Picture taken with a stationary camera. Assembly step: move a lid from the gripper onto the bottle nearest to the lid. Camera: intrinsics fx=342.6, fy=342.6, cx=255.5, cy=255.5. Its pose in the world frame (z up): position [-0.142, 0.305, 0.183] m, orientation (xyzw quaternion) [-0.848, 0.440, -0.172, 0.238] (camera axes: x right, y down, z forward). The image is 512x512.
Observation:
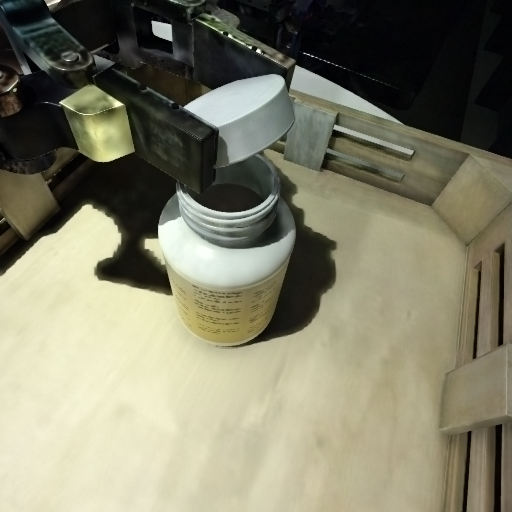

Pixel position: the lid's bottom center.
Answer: (237, 136)

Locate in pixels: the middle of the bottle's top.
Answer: (230, 178)

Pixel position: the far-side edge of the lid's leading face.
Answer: (242, 113)

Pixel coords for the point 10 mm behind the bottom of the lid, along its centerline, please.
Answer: (225, 106)

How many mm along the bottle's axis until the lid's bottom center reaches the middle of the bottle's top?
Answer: 11 mm

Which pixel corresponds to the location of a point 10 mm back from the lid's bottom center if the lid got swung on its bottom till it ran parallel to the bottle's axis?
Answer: (238, 109)

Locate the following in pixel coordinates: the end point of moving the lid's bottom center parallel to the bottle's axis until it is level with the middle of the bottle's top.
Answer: (236, 162)

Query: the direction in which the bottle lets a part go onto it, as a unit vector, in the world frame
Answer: [0.00, 0.00, -1.00]

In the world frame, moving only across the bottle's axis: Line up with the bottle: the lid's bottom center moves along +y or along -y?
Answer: -y

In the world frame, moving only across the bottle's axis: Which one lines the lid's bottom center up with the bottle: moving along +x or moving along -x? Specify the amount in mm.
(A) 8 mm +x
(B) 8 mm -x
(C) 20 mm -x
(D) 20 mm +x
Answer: B

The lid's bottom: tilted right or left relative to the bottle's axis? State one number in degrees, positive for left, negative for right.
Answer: -23.5

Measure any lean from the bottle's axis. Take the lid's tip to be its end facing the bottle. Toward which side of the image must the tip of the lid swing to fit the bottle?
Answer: Left

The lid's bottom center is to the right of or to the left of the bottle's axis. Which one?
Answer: Right

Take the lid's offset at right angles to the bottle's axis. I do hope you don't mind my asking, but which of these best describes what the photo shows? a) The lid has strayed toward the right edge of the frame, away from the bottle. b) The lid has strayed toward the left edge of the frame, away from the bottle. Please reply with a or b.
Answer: a

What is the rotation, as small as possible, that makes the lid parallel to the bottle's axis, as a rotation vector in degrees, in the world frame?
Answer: [28, 2, 0]

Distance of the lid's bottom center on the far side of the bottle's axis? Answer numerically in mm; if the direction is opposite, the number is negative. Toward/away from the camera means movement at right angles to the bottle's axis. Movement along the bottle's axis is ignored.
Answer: 8

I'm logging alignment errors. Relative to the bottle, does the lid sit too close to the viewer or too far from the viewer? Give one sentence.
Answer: It sits too far from the viewer.

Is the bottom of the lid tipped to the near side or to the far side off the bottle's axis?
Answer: Near side

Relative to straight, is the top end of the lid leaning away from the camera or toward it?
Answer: It leans 15.3 degrees away from the camera.
